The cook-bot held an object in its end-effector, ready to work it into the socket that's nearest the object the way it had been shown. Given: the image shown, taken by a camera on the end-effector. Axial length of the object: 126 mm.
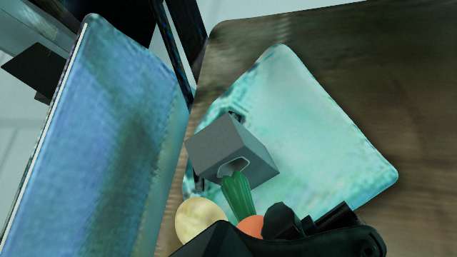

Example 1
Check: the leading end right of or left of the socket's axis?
Left
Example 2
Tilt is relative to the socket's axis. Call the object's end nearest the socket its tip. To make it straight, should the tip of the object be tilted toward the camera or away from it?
The tip should be tilted 10° toward the camera.
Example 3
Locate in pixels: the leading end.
(231, 177)
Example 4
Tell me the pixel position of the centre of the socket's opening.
(232, 167)
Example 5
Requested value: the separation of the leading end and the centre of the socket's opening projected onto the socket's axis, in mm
5.6
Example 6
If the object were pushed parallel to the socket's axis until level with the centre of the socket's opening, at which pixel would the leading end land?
(227, 169)
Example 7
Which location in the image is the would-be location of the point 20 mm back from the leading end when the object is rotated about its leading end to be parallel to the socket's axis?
(244, 206)
